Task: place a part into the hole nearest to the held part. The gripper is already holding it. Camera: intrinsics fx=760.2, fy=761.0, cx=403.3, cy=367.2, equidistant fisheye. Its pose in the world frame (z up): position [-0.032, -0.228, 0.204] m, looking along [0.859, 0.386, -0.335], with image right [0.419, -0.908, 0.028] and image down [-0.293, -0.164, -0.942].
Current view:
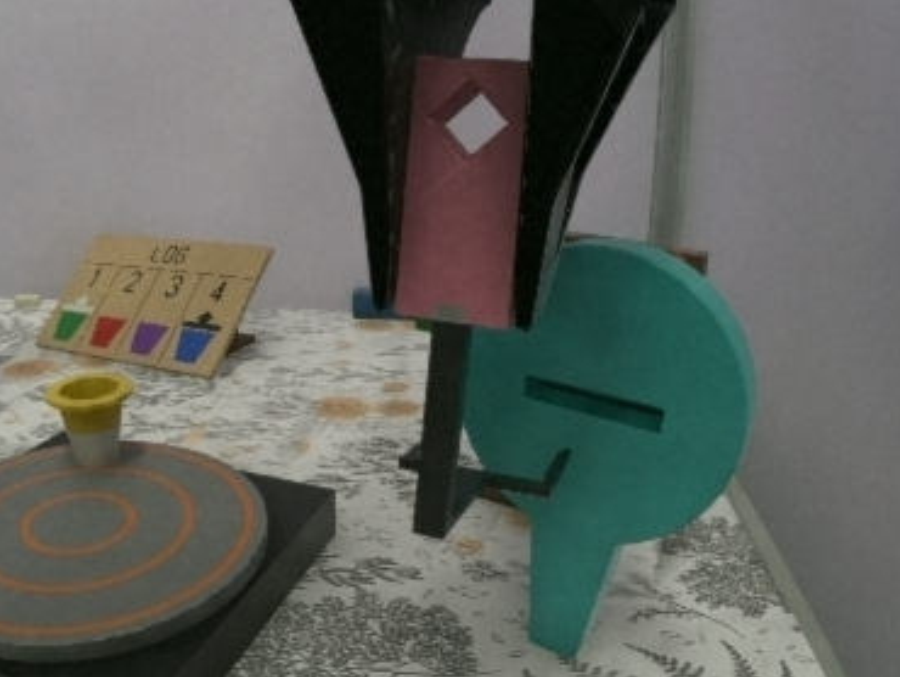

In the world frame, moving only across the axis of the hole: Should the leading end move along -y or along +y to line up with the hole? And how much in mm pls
21 mm -y

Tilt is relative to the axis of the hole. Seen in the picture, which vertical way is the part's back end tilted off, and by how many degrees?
Up, 7°

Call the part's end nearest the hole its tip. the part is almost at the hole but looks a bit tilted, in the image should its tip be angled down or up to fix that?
its tip should be angled up.

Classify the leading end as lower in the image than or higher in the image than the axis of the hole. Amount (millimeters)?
11 mm lower

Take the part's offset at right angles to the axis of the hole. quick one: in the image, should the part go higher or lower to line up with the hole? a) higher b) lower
a

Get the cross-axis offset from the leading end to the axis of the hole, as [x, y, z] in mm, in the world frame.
[-3.4, -21.3, 11.8]

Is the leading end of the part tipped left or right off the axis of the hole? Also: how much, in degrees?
13 degrees left

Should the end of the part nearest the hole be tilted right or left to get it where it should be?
right

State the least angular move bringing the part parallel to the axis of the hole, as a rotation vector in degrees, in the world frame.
[-1, -8, -13]

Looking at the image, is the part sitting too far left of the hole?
Yes

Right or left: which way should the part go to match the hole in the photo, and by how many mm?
Right, 22 mm

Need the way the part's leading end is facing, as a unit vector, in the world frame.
[0.99, 0.07, -0.13]

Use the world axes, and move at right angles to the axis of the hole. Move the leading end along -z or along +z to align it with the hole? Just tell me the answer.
+z
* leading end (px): [503, 442]
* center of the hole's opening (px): [592, 403]
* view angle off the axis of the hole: 27 degrees
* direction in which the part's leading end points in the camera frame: [0.35, -0.17, 0.92]
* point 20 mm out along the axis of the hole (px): [570, 422]
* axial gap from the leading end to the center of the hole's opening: 22 mm
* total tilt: 15 degrees
